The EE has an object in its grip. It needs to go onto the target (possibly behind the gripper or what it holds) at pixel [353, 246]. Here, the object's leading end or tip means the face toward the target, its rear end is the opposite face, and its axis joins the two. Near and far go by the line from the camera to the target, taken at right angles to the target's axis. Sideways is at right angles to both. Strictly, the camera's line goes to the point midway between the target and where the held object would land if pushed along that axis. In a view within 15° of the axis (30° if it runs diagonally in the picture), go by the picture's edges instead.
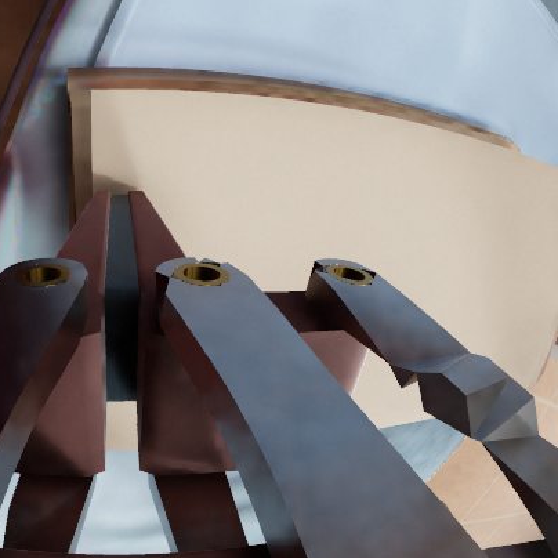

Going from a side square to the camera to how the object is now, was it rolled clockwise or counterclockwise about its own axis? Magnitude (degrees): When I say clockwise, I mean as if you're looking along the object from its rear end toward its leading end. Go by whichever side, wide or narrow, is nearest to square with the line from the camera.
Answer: Counterclockwise, 21 degrees

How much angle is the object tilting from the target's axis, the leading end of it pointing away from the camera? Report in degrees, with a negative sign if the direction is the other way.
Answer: 1

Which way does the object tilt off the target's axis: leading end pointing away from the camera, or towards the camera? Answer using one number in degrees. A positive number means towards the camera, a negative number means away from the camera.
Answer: -1

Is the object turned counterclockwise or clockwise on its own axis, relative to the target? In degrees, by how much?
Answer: Clockwise, 1 degree

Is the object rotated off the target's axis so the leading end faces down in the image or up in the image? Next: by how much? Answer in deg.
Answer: Down, 1 degree

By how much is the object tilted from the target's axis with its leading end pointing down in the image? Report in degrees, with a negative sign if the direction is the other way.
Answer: 1

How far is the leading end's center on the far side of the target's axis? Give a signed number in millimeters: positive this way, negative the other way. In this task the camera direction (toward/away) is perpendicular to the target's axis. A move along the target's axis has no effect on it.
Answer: 19.3
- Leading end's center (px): (435, 296)
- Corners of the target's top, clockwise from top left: (78, 92), (516, 145), (478, 343), (92, 377)
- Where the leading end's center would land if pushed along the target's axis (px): (381, 263)
